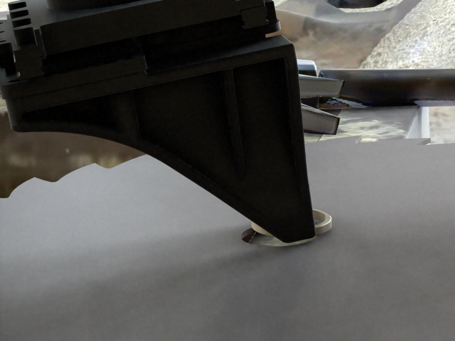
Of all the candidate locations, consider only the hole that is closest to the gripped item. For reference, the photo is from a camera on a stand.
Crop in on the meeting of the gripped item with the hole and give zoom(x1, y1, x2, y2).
zoom(200, 120, 380, 300)
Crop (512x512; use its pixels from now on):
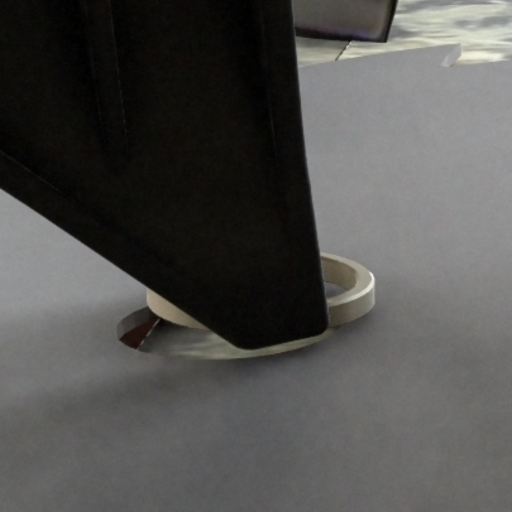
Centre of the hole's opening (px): (229, 324)
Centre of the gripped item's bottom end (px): (260, 301)
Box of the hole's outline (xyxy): [115, 291, 343, 359]
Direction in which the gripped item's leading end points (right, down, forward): [0.01, 0.97, 0.25]
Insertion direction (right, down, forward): [0.07, 0.97, 0.25]
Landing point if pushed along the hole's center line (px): (261, 313)
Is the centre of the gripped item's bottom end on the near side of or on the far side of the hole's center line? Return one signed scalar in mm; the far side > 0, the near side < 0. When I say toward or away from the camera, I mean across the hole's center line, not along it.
4
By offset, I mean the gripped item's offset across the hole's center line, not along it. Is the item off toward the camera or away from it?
away
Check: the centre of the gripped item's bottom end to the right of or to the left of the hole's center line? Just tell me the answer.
Right
